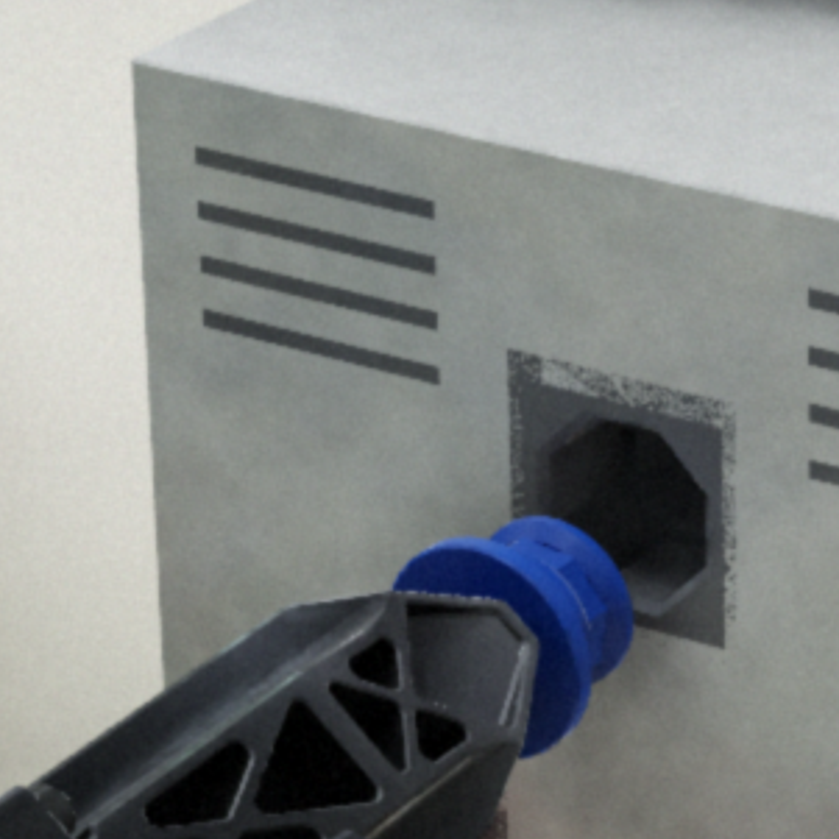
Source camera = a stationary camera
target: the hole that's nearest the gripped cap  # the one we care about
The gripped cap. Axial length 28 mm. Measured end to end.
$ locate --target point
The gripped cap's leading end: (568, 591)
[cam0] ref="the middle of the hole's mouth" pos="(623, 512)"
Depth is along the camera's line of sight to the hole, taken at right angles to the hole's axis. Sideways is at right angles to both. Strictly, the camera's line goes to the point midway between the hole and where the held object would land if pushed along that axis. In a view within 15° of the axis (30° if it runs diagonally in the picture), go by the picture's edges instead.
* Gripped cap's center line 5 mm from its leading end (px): (540, 611)
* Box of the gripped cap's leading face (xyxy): [497, 512, 640, 670]
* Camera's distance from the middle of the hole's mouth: 63.7 cm
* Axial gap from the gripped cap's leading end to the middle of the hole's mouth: 7.6 mm
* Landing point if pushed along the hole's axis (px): (611, 564)
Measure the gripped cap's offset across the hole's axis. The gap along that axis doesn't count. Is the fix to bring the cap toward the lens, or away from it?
Toward the lens, 5.1 mm.
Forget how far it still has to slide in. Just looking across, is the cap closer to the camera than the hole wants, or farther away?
farther away
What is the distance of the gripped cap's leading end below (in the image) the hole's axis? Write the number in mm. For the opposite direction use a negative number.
3.8
